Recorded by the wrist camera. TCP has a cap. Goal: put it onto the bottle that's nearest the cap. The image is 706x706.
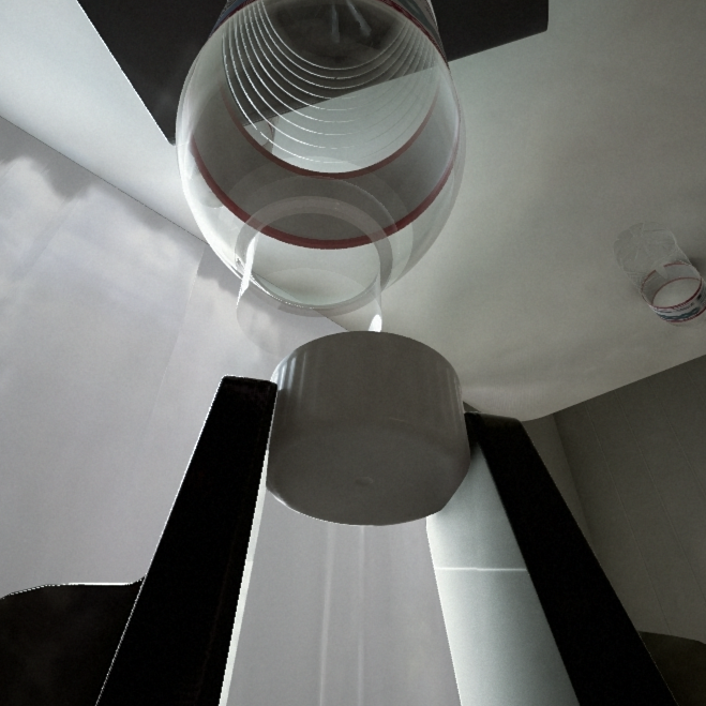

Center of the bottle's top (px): (313, 267)
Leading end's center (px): (364, 399)
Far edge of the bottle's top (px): (315, 319)
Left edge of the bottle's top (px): (234, 265)
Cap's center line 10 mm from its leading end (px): (364, 461)
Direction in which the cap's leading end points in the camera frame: [0.03, -0.68, 0.73]
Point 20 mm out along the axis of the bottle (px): (307, 356)
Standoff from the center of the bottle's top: 27.4 mm
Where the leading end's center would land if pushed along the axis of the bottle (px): (362, 269)
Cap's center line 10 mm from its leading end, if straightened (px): (365, 466)
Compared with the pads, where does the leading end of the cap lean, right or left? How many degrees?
0°
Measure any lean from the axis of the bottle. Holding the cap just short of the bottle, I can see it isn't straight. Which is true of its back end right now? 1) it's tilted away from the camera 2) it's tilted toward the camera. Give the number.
2
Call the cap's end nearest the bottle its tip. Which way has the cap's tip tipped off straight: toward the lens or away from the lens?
Away from the lens, by 7°.
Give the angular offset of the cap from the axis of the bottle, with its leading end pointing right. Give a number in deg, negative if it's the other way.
1
